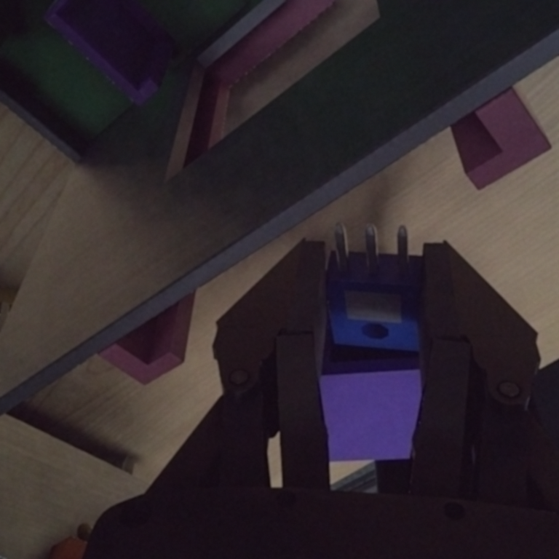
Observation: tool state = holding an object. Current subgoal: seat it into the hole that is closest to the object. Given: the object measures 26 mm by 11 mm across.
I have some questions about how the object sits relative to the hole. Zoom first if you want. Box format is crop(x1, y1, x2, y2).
crop(230, 130, 470, 370)
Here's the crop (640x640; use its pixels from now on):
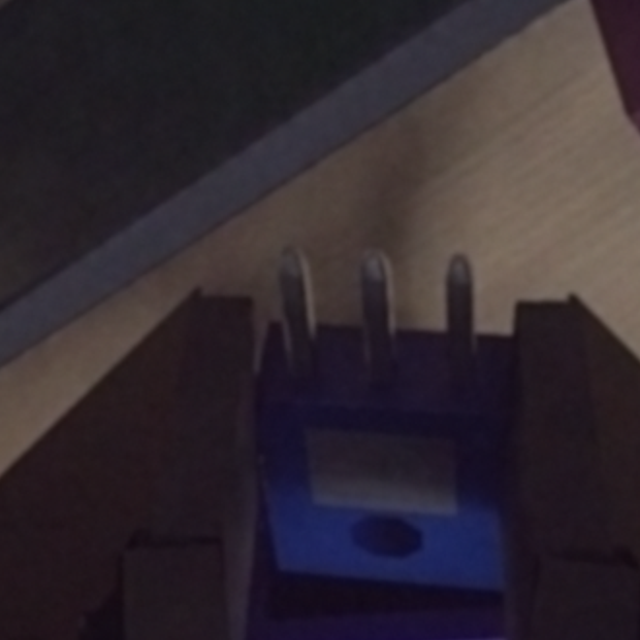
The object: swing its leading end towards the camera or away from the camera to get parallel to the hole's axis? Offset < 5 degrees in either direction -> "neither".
towards
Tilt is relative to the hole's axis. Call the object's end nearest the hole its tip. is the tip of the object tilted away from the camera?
yes
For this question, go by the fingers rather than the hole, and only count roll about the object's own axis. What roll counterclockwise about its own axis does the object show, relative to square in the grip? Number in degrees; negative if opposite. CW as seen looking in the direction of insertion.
-6
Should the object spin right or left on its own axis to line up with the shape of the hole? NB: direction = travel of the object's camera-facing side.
right
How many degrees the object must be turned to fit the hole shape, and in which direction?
12° counterclockwise
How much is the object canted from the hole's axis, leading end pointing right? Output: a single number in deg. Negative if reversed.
1
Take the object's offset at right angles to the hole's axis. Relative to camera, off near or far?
Far
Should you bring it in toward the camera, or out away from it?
In toward the camera
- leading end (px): [395, 541]
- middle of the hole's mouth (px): [394, 560]
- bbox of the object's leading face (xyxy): [277, 494, 513, 592]
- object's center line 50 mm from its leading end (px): [375, 244]
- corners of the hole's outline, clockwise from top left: [259, 519], [520, 501], [539, 603], [263, 621]
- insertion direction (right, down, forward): [0.12, 0.73, 0.67]
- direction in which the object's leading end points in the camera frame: [0.15, 0.62, 0.77]
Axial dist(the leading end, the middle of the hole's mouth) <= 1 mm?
yes
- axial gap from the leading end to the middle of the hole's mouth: 1.0 mm
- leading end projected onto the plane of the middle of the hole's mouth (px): [395, 547]
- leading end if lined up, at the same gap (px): [394, 554]
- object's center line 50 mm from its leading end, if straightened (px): [382, 194]
